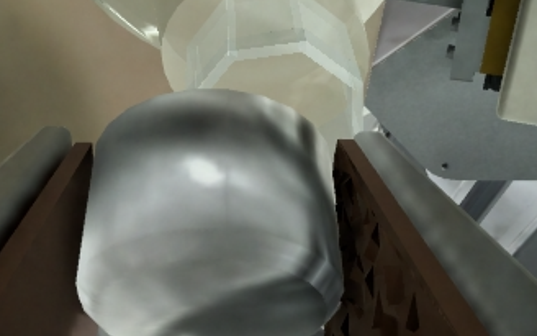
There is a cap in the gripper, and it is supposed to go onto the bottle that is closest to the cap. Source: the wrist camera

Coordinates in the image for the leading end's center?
(212, 172)

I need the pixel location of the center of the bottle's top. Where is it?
(276, 125)

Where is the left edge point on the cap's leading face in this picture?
(96, 176)

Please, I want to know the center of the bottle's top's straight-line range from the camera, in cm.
9.0 cm

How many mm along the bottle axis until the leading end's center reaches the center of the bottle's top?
6.4 mm

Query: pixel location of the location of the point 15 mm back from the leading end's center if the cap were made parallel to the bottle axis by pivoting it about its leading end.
(213, 255)

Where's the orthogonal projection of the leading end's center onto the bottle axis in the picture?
(280, 154)

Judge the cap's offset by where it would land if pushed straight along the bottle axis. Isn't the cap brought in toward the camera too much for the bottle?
No

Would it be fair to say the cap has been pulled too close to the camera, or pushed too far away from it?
pushed

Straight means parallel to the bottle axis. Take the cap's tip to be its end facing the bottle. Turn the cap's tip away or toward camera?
away

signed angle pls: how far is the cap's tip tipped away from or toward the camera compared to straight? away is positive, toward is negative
-15°

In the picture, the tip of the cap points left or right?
right

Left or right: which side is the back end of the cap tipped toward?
Left
